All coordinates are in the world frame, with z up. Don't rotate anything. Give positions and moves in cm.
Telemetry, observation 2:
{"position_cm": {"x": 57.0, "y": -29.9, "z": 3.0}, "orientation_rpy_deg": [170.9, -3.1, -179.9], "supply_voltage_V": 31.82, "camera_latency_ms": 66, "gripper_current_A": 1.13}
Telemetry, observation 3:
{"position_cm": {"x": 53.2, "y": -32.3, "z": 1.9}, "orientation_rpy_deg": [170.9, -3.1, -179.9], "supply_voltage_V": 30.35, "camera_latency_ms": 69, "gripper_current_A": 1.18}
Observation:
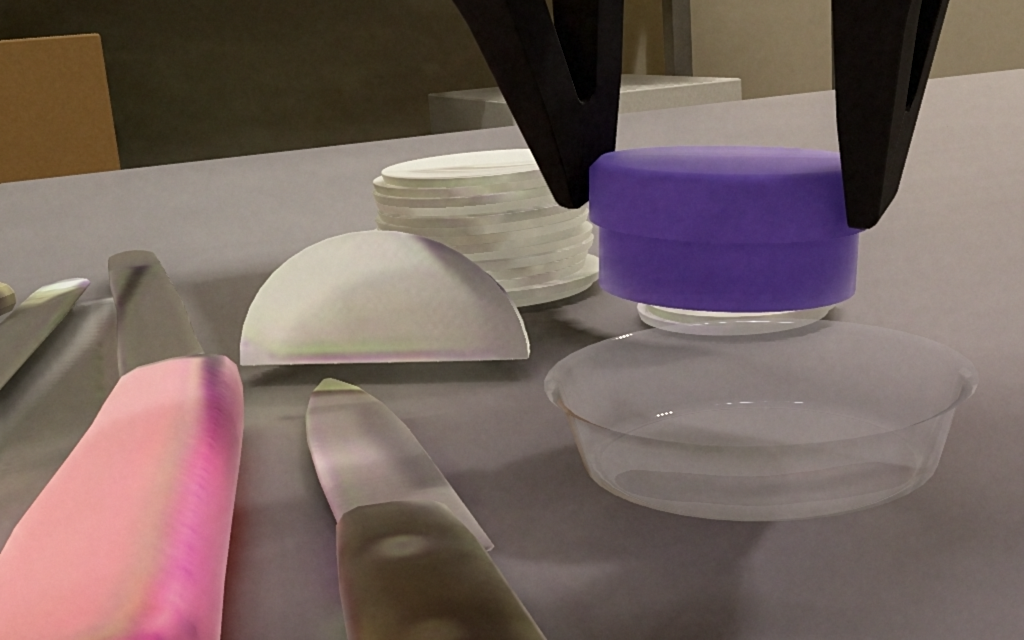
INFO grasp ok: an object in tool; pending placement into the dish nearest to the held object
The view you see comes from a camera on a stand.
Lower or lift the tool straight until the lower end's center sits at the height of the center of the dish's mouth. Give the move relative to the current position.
{"x": 0.0, "y": 0.0, "z": -1.1}
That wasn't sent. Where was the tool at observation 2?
{"x": 57.0, "y": -29.9, "z": 3.0}
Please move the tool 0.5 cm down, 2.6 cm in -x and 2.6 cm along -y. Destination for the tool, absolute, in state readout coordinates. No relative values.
{"x": 50.6, "y": -34.9, "z": 1.4}
